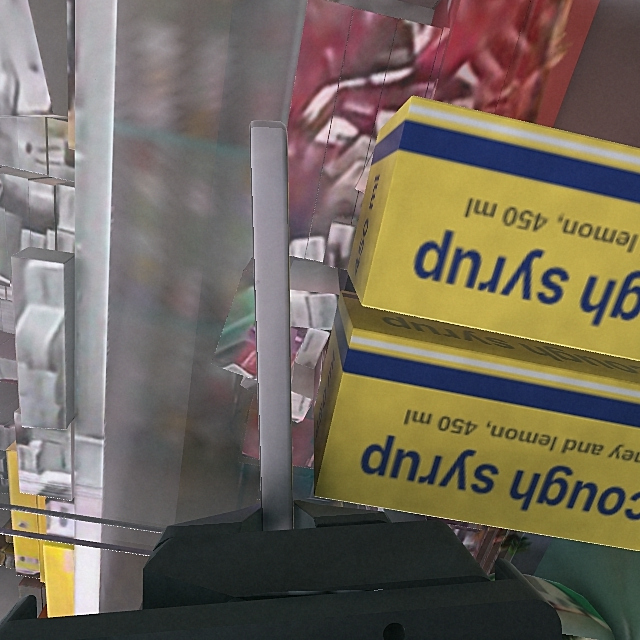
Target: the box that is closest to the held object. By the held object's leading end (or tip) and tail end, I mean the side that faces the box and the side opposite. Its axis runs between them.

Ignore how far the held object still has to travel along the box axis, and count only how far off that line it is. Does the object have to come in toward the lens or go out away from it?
out
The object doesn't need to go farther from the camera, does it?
Yes, it does.
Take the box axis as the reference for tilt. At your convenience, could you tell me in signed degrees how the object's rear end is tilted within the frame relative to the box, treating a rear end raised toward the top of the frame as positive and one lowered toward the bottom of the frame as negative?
-12°
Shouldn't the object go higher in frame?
No
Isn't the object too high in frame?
Yes
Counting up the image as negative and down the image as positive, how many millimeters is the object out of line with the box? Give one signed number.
-5 mm
